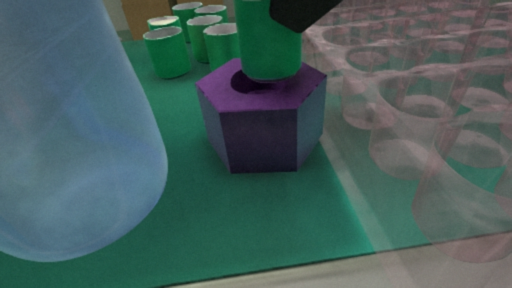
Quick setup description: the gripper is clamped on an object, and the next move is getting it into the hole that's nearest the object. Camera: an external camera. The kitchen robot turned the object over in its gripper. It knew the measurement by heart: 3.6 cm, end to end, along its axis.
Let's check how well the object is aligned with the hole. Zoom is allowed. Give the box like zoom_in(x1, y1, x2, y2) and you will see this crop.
zoom_in(220, 0, 380, 160)
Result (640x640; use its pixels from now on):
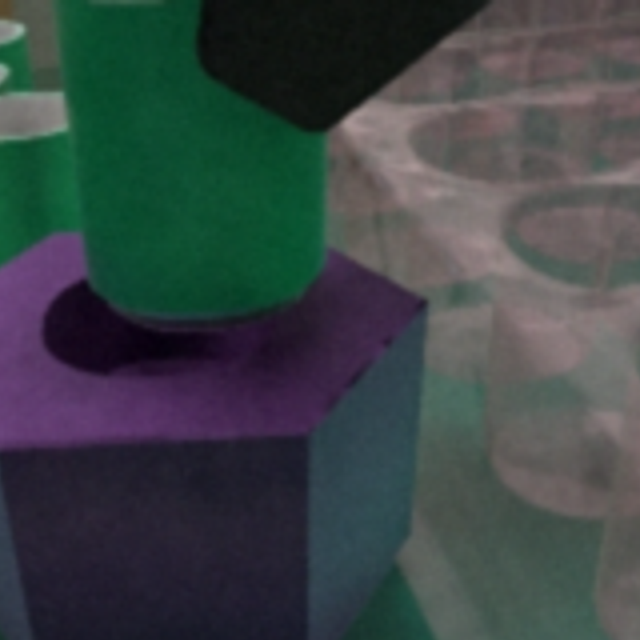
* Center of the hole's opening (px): (158, 314)
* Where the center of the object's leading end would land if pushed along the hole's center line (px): (208, 317)
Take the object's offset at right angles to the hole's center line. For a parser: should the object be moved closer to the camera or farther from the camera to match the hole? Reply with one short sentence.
It should be moved farther from the camera.
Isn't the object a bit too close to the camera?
Yes
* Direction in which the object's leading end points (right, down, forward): [0.09, 0.77, 0.63]
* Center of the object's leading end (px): (206, 289)
